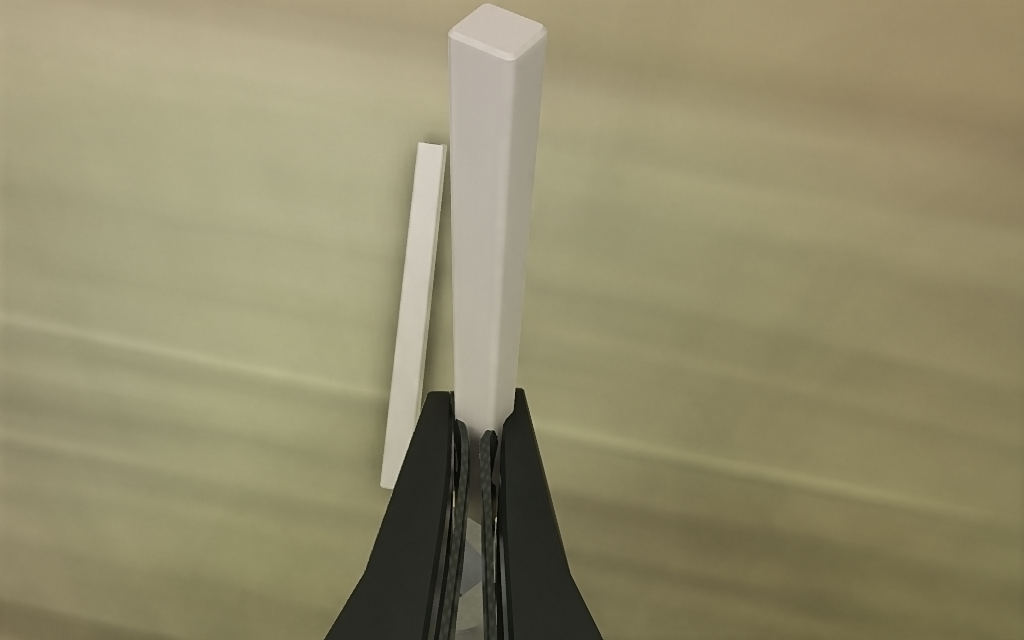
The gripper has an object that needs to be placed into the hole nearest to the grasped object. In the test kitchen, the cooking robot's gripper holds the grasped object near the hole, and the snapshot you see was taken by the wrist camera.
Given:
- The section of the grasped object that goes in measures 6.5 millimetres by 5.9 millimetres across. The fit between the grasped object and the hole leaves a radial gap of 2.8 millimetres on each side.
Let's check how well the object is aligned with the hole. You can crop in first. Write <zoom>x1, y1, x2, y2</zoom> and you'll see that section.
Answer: <zoom>260, 280, 620, 640</zoom>
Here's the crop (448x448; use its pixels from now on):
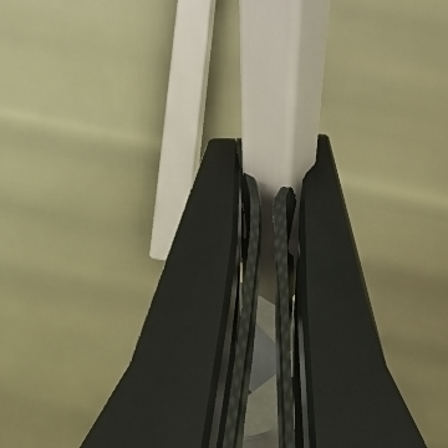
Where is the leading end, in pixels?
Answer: [274, 282]
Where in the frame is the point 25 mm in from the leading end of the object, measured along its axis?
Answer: [278, 168]
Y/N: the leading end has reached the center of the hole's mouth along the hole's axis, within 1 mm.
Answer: No
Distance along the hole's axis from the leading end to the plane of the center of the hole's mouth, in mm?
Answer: 28.8 mm
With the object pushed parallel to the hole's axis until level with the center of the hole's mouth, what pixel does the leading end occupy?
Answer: [269, 394]
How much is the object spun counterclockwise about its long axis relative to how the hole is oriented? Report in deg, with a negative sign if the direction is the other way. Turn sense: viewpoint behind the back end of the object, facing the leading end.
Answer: 16
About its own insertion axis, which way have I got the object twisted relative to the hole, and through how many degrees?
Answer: Counterclockwise, through 16 degrees.
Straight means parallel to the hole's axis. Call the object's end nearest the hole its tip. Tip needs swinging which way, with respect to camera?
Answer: Toward the camera.
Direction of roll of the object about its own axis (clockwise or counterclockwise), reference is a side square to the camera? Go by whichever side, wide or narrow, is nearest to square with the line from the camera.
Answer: Clockwise
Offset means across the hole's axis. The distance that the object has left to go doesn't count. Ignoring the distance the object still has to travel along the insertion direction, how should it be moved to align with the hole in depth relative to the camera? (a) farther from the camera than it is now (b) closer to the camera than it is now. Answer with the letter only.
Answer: a
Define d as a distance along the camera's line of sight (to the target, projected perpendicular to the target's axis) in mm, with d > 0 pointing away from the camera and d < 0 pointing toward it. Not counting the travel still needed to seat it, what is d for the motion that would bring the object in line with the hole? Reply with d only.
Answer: 6.2
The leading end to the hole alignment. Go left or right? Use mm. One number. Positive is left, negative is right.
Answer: 4.9
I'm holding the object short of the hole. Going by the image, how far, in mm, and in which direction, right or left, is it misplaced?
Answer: 4.9 mm, right
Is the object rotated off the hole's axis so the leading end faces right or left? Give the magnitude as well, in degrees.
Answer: 0°
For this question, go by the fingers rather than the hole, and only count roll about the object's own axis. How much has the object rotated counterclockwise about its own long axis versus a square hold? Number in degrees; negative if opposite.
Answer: -32
